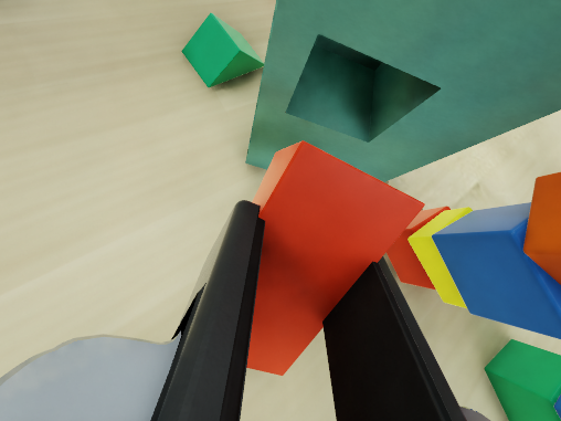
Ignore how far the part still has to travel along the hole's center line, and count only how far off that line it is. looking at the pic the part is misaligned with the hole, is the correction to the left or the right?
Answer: to the right
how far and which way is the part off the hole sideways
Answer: 0.6 mm left
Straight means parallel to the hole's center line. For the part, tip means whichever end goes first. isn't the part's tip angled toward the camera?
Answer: yes
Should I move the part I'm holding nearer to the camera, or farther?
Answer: I should move it nearer.
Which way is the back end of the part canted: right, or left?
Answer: It's canted left.
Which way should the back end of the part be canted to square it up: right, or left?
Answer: It should be canted right.
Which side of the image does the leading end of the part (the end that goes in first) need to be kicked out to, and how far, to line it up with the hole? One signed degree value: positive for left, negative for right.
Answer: 14°
